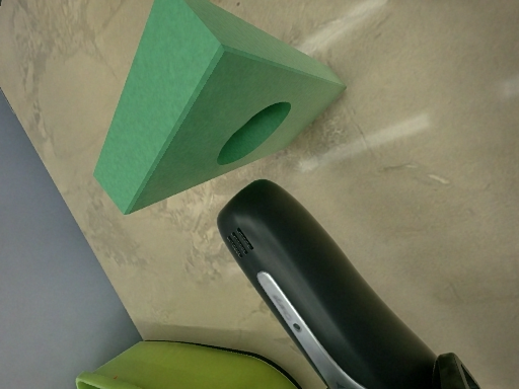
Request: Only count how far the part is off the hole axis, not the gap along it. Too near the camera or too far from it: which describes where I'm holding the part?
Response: Too far from it.

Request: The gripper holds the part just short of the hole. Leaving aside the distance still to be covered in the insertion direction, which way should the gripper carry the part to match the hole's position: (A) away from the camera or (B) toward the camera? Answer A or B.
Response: B

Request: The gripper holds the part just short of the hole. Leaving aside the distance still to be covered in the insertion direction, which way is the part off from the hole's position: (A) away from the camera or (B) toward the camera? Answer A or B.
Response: A

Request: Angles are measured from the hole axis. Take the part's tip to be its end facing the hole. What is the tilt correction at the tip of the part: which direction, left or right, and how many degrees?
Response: Right, 1.6°

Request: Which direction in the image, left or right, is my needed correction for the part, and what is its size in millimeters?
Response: Right, 19.1 mm

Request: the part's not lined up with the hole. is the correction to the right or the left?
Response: to the right
